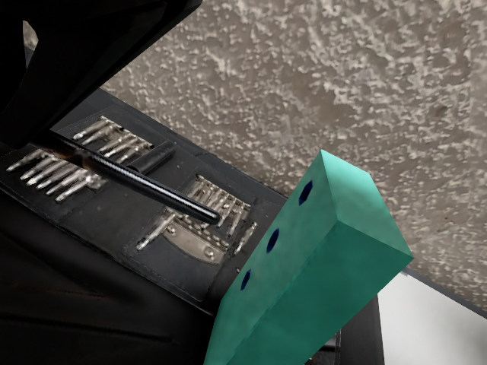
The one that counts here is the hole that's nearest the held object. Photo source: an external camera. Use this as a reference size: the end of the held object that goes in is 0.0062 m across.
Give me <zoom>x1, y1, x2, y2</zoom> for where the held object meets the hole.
<zoom>130, 130, 300, 300</zoom>
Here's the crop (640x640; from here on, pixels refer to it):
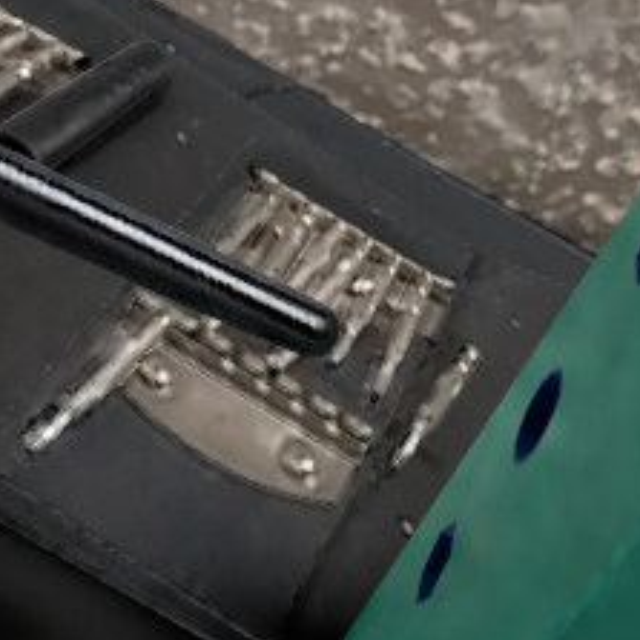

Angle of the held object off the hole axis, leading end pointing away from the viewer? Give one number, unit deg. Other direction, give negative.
-1

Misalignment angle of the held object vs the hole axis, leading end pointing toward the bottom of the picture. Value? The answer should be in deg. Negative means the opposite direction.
0
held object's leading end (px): [339, 341]
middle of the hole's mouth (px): [537, 415]
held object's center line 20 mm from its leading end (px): [148, 253]
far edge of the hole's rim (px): [527, 410]
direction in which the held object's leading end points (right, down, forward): [0.90, 0.43, 0.07]
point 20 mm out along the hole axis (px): [351, 327]
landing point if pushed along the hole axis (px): [526, 430]
